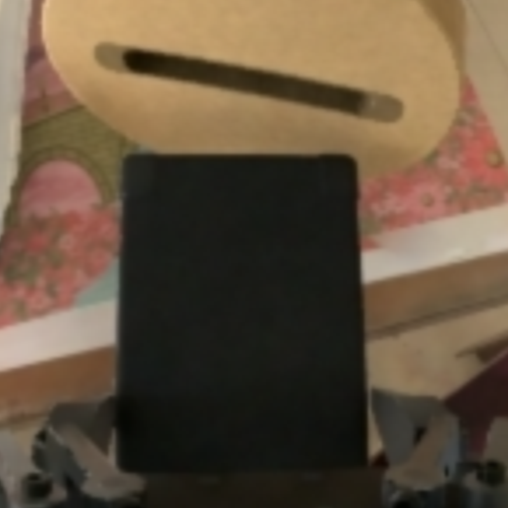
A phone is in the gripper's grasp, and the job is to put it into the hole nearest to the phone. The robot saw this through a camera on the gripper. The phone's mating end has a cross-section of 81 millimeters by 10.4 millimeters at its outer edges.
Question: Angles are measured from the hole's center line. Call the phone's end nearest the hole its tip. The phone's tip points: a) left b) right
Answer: a

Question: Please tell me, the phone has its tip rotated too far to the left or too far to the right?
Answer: Too far to the left.

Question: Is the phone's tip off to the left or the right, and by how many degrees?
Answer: The left, 13°

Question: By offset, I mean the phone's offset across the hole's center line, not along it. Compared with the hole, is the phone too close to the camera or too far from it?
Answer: Too far

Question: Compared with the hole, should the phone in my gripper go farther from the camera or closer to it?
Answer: It should go closer to the camera.

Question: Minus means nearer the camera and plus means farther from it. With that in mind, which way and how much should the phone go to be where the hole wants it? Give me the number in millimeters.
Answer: -22 mm

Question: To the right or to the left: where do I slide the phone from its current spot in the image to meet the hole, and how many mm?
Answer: To the left, 4 mm

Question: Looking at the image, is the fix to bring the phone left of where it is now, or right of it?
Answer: The fix is to bring it left.

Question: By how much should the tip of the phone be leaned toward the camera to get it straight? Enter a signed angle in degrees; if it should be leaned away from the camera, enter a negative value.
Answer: -3°

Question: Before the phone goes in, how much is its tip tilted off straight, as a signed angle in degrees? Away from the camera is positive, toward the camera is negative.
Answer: -3°
